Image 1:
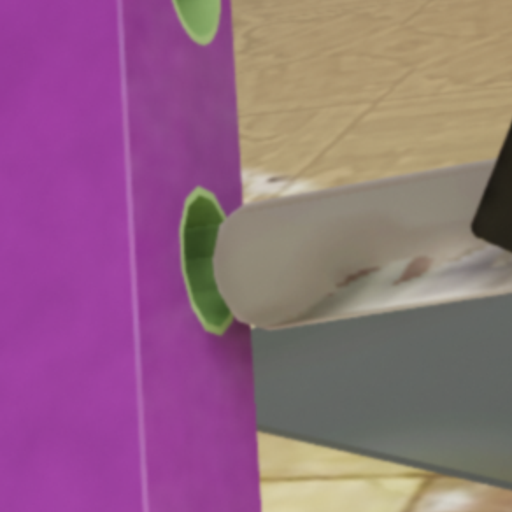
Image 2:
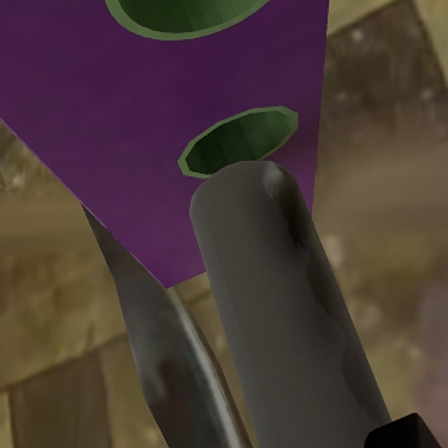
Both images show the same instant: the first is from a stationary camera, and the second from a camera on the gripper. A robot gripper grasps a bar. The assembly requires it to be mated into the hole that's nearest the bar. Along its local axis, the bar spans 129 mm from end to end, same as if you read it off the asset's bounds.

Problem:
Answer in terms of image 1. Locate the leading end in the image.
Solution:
x=222, y=271

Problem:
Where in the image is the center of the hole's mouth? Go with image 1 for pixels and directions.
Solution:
x=209, y=261

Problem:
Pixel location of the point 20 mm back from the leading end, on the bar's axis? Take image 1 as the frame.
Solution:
x=340, y=253

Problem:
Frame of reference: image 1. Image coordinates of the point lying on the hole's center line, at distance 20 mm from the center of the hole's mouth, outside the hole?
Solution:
x=329, y=244

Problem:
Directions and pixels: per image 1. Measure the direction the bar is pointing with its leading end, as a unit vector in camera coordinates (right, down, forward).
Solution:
[-0.90, 0.14, 0.41]

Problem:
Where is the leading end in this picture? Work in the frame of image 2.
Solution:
x=233, y=170

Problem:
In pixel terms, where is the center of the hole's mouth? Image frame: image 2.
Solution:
x=240, y=144

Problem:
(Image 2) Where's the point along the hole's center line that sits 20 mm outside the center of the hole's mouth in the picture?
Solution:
x=284, y=245

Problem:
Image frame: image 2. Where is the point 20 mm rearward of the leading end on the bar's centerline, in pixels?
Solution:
x=270, y=276

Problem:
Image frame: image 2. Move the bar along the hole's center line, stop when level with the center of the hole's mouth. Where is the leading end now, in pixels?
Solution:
x=227, y=155

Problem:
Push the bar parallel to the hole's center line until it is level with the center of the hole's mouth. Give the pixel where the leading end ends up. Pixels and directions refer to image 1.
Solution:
x=203, y=274

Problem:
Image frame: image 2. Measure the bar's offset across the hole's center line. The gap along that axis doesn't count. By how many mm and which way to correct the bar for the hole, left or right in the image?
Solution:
2.9 mm right

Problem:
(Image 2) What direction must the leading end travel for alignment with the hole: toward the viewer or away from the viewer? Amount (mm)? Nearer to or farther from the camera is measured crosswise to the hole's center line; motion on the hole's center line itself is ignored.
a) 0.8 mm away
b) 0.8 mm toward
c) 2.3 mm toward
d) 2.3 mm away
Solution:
c

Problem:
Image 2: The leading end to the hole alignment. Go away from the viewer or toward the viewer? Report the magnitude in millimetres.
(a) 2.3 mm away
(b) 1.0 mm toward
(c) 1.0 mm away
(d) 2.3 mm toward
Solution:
d

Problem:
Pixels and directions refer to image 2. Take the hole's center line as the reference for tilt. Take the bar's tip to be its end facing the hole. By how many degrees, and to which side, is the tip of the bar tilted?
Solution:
4° to the right

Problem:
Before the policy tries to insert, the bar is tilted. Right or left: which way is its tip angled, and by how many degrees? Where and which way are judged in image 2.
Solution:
Right, 4 degrees

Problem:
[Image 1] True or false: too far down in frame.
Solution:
True
